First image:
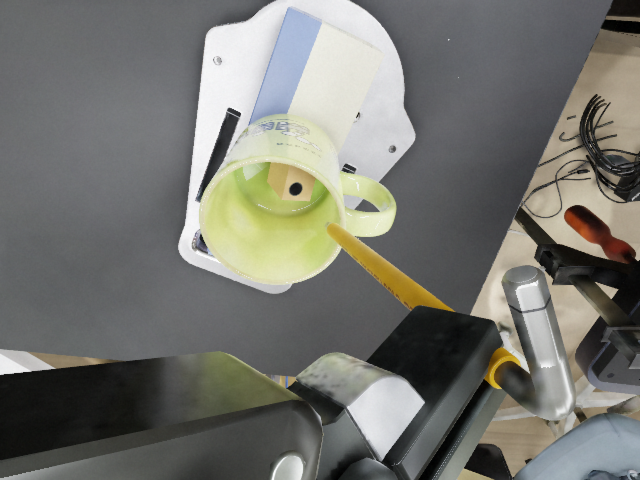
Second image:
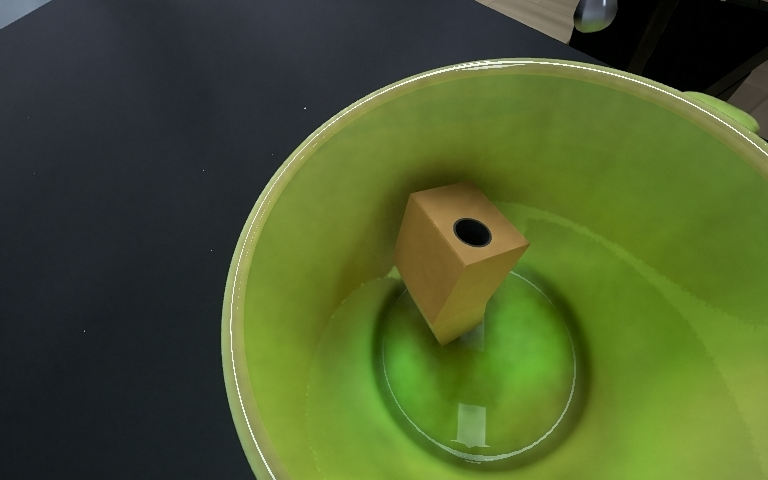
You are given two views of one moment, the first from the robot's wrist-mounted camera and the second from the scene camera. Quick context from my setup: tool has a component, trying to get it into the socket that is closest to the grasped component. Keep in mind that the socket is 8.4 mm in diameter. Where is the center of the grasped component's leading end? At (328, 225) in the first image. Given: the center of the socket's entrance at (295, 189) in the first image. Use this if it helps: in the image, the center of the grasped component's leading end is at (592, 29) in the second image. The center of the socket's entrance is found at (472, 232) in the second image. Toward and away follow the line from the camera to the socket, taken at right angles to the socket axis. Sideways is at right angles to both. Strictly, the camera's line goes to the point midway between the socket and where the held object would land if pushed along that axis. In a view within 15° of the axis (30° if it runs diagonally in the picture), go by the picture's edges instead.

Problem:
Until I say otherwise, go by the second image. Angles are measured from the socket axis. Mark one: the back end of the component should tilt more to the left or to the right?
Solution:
right
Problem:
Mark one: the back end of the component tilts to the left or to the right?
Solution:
left
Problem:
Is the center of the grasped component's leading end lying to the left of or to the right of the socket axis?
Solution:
Right
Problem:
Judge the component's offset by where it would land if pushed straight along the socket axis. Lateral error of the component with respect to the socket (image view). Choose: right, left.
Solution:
Right
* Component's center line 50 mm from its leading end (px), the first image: (358, 250)
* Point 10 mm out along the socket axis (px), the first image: (302, 196)
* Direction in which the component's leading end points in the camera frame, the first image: [-0.23, -0.24, 0.94]
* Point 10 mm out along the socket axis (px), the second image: (488, 201)
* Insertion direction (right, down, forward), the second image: [-0.15, 0.65, 0.74]
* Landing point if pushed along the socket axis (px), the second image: (479, 233)
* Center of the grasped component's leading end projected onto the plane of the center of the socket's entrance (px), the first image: (297, 190)
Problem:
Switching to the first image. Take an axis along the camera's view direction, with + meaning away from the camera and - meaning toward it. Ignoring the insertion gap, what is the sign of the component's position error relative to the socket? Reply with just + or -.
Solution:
+
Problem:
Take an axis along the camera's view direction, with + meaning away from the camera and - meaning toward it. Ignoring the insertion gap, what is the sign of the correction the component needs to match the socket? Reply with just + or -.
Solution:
-
